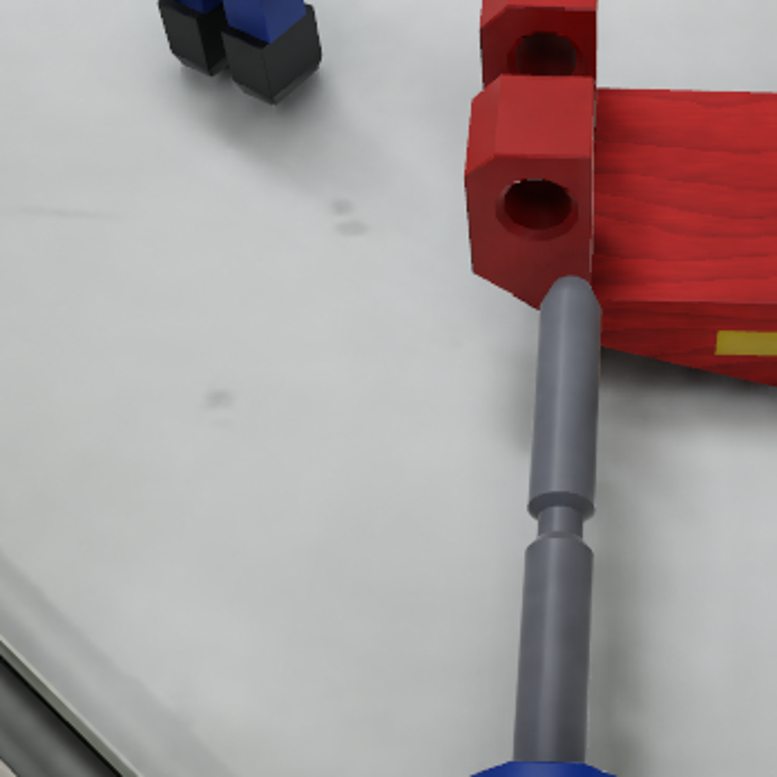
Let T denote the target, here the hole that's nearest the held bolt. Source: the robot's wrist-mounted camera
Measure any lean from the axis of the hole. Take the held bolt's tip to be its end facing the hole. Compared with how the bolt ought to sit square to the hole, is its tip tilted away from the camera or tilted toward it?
Toward it

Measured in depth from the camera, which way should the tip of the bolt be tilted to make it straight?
Away from the camera

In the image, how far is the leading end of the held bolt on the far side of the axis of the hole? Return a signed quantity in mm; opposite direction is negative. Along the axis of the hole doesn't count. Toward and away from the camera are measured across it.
7

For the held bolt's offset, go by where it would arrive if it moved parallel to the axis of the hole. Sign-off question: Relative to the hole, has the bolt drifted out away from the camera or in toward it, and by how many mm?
Out away from the camera, 7 mm

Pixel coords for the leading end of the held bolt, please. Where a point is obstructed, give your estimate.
[571, 287]

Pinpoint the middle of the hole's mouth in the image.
[545, 61]

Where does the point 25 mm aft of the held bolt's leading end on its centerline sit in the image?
[564, 445]

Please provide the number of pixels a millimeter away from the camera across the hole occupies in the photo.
5.9

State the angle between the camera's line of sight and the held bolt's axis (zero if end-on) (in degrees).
49°

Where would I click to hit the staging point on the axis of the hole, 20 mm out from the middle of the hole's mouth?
[540, 162]

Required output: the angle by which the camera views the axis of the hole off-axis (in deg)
39°

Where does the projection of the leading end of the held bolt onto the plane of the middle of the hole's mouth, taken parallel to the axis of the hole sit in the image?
[578, 106]

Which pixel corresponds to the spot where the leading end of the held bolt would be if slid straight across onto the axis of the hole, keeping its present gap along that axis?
[535, 244]
